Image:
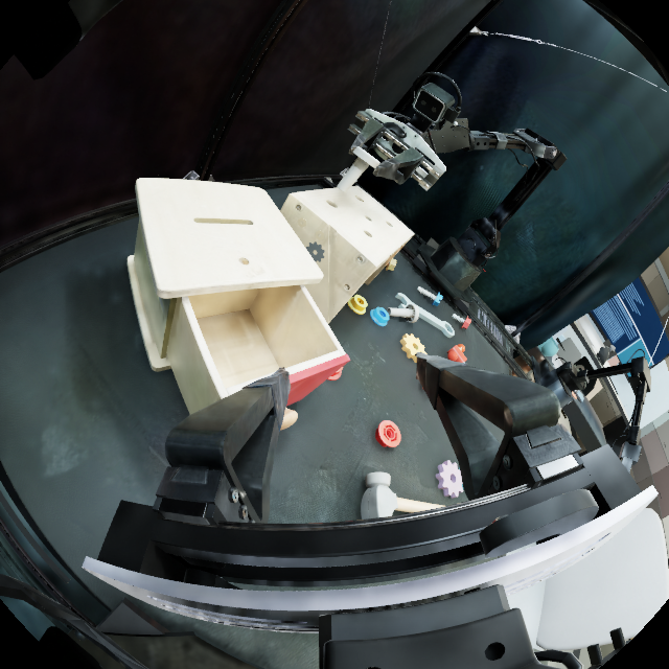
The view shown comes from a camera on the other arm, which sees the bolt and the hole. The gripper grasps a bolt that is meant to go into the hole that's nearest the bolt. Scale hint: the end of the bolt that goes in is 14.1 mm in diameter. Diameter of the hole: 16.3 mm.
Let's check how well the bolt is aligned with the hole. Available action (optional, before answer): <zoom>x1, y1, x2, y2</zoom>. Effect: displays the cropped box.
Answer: <zoom>280, 130, 390, 240</zoom>
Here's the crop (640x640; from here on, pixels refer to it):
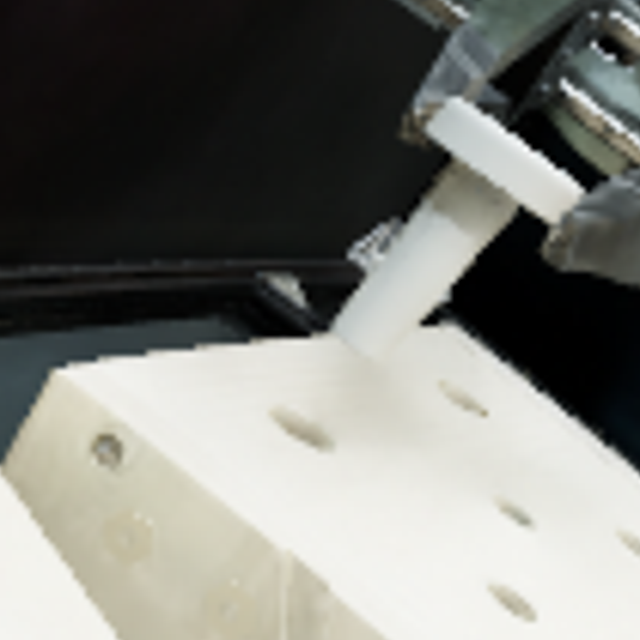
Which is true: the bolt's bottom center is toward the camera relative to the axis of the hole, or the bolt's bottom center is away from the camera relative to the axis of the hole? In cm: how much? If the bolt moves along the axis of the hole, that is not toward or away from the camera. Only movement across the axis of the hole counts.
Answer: Hard to tell from this view: somewhere between 0.90 cm toward and 0.80 cm away. A closer look or another angle would help.
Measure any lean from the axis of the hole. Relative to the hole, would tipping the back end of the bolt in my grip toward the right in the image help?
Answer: No
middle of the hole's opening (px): [301, 427]
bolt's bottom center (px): [356, 345]
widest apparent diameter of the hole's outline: 77 px
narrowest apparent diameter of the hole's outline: 25 px
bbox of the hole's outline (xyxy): [268, 405, 334, 451]
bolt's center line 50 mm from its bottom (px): [502, 163]
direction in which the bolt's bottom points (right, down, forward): [-0.58, 0.62, 0.53]
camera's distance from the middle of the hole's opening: 37.4 cm
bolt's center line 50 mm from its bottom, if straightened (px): [492, 159]
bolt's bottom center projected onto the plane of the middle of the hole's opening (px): [303, 422]
